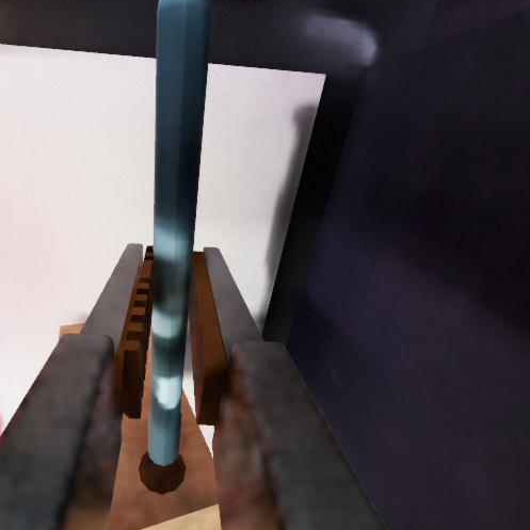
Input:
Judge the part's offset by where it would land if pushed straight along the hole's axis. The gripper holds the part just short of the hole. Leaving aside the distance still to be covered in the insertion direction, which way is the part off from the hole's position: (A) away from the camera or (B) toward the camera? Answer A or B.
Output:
A
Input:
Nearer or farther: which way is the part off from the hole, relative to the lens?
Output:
Farther
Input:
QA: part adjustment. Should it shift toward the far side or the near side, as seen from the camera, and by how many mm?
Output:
Near side, 4 mm
